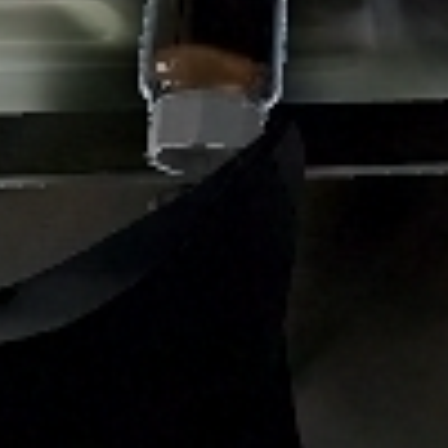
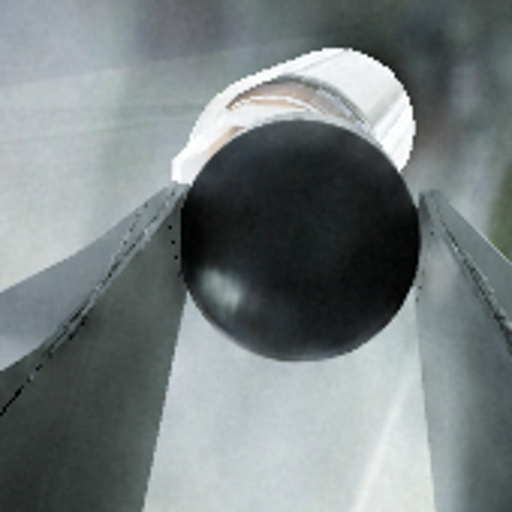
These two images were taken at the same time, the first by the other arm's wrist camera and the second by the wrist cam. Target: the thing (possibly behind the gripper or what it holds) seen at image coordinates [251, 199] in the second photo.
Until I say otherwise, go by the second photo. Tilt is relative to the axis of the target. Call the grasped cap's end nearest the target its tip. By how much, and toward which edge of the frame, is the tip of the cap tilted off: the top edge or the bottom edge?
5° toward the bottom edge
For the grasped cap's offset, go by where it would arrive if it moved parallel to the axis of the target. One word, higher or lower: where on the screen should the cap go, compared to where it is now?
higher
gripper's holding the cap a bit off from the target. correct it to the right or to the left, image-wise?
to the left
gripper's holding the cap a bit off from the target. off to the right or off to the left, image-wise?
to the right
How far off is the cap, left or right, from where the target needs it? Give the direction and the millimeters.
10.4 mm right
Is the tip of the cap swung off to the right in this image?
No.
